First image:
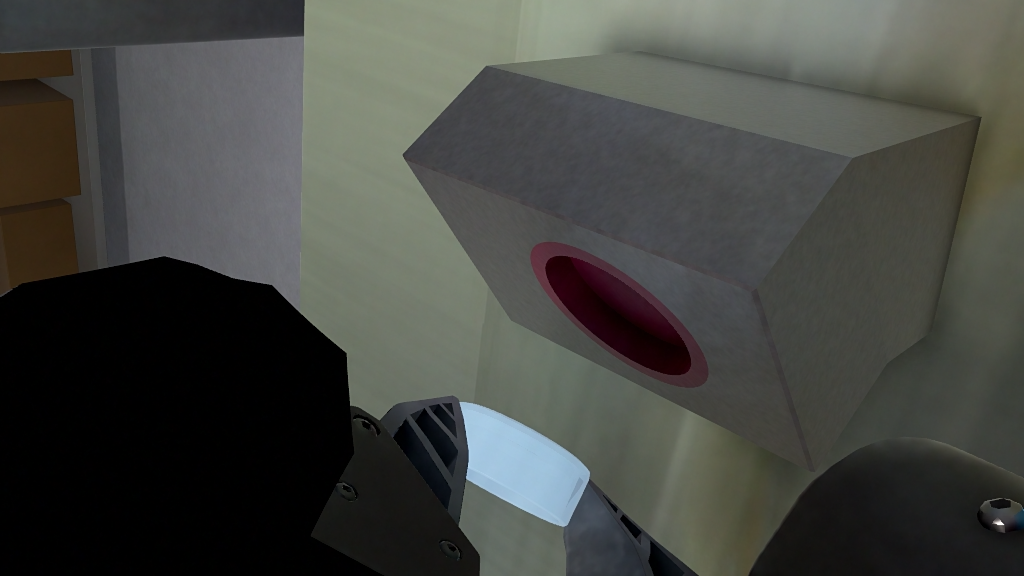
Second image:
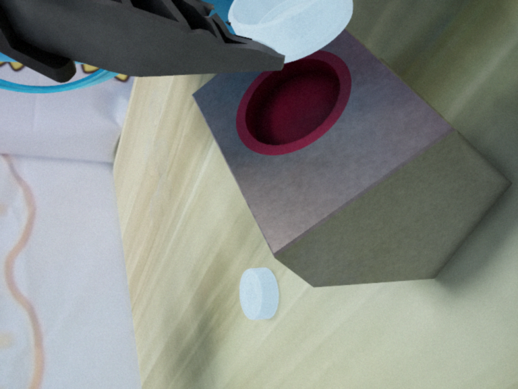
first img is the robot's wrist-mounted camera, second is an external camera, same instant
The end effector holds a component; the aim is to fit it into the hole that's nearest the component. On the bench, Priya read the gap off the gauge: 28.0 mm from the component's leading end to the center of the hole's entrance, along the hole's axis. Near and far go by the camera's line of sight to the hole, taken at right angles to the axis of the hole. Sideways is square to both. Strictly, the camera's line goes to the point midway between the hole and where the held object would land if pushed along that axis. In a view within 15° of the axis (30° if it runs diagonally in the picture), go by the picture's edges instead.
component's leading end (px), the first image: (524, 436)
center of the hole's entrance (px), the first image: (615, 317)
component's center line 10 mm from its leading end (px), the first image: (502, 478)
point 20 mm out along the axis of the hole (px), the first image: (556, 392)
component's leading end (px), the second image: (298, 29)
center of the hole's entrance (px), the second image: (290, 100)
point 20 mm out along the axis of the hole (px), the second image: (262, 62)
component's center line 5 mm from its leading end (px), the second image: (292, 14)
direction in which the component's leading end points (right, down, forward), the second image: [0.42, 0.61, 0.68]
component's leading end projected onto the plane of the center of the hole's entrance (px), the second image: (334, 90)
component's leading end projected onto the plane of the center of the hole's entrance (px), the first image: (602, 337)

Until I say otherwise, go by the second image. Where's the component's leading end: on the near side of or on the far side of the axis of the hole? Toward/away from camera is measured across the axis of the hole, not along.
near side

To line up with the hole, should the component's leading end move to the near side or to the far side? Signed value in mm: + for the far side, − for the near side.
8.3

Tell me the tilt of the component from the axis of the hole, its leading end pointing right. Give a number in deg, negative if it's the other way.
-7.2

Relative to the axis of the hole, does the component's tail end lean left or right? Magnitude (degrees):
7.2° right

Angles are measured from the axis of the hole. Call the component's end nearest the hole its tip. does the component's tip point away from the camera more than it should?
no

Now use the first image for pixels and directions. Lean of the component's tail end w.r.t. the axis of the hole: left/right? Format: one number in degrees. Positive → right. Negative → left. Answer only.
10.5

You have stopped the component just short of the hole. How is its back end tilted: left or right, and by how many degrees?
Right, 10.5°
